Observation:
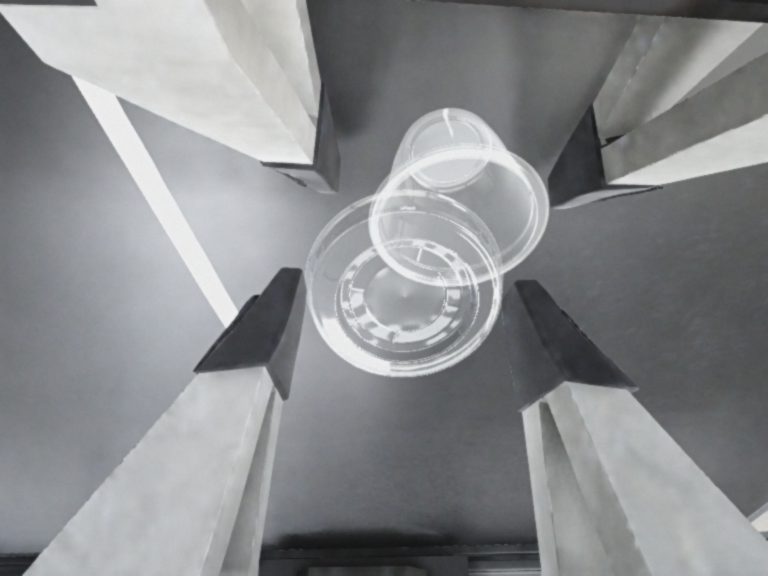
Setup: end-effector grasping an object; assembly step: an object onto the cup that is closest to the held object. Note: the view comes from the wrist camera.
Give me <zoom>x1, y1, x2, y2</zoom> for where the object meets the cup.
<zoom>200, 20, 660, 480</zoom>
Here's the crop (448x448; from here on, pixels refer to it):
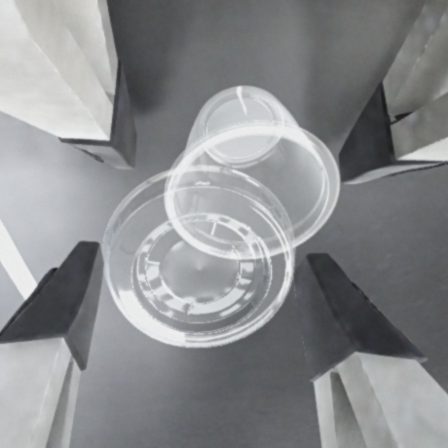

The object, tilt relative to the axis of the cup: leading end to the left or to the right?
Left

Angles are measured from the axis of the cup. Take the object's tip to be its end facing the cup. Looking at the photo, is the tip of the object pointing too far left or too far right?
It's pointing too far left.

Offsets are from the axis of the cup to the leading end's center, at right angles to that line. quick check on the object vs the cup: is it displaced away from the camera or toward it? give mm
away from the camera, 5.9 mm

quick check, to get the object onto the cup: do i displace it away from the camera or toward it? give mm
toward the camera, 5.9 mm

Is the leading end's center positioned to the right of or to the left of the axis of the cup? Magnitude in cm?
1.40 cm left

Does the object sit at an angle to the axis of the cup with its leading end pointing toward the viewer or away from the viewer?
Away

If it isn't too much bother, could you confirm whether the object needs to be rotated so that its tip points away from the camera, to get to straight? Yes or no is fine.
No

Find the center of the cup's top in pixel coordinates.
(250, 201)

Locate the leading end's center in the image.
(198, 260)

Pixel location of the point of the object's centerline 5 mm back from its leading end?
(199, 270)

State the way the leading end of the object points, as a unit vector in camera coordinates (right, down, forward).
[-0.02, -0.48, 0.88]

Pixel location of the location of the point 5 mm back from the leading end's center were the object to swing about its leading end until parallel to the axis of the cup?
(199, 275)

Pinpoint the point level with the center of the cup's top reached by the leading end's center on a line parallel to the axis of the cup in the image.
(197, 224)
